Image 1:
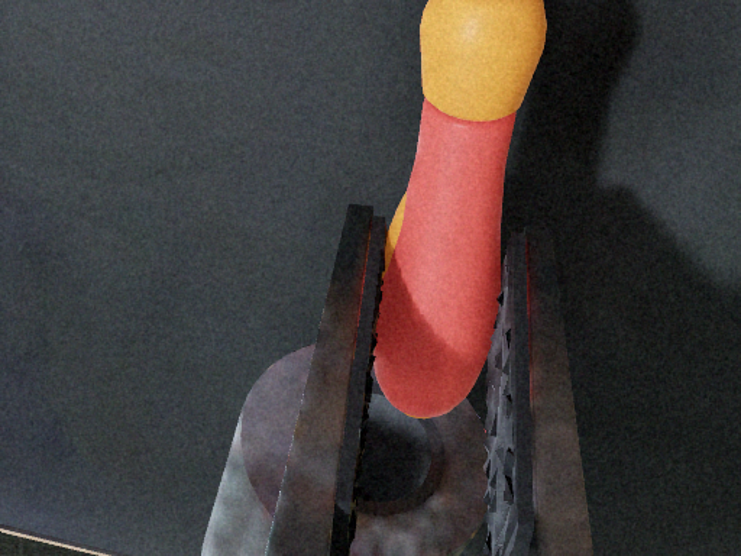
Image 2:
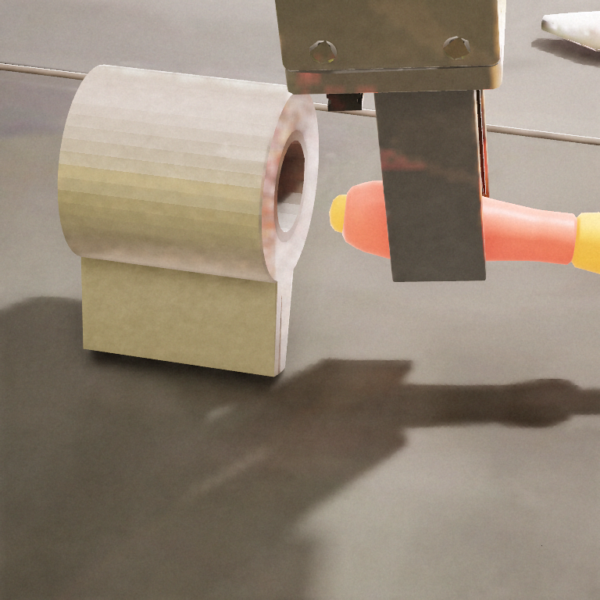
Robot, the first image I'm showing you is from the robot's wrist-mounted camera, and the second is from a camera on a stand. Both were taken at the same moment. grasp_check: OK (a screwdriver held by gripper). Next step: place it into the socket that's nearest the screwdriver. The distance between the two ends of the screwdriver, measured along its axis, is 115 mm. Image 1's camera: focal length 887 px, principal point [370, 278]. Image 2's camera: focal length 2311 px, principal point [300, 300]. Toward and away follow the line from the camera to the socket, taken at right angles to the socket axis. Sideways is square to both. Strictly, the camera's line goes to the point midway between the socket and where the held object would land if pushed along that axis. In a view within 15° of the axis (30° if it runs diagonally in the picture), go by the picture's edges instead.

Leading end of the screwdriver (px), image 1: [418, 407]
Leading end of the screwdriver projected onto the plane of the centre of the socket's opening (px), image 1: [400, 440]
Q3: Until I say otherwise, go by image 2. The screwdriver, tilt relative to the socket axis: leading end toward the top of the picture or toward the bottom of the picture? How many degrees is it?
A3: 1° down
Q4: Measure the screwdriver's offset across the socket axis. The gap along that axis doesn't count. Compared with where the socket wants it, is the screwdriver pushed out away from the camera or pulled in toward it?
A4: Pulled in
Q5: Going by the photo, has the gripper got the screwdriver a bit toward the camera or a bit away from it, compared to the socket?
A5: A bit toward the camera, 2.9 mm.
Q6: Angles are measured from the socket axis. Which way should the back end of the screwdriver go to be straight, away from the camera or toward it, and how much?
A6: Toward the camera, 14 degrees.
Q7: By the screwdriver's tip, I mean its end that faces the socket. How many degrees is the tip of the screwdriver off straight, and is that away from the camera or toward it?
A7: 14°, toward the camera
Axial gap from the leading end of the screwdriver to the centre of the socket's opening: 11.7 mm
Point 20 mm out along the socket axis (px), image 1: [400, 385]
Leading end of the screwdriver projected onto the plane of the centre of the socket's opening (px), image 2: [285, 206]
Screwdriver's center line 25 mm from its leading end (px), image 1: [435, 305]
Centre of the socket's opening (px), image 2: [291, 185]
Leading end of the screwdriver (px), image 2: [329, 212]
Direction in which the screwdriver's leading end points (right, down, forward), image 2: [-0.99, -0.11, 0.03]
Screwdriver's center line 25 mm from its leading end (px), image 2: [426, 223]
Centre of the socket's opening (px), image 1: [370, 444]
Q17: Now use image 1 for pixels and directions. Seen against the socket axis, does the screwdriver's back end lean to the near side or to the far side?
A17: Far side
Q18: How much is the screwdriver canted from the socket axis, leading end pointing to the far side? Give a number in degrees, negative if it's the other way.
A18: -4
